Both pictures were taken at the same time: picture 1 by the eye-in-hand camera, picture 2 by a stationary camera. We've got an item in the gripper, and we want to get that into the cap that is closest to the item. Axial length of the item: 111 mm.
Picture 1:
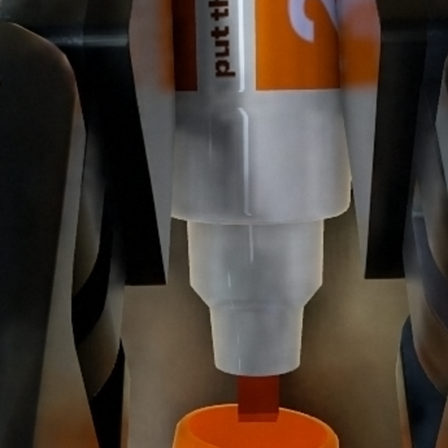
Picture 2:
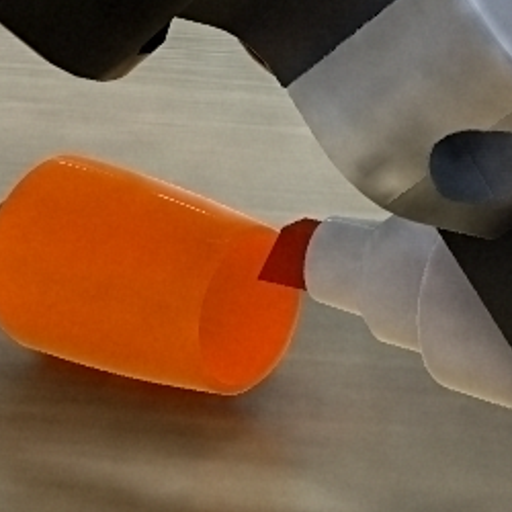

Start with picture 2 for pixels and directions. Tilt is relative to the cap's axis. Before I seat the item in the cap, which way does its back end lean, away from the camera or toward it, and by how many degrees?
Away from the camera, by 4 degrees.

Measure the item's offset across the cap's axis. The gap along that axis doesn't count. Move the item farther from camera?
Yes

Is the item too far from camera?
No

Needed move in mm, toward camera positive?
-2 mm

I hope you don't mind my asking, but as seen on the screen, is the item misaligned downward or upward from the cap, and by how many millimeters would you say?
Upward, 5 mm

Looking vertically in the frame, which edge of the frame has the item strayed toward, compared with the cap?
The top edge

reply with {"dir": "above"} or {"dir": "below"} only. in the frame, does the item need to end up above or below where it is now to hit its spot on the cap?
{"dir": "below"}

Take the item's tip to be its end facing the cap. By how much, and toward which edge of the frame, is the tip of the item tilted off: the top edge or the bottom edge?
3° toward the bottom edge
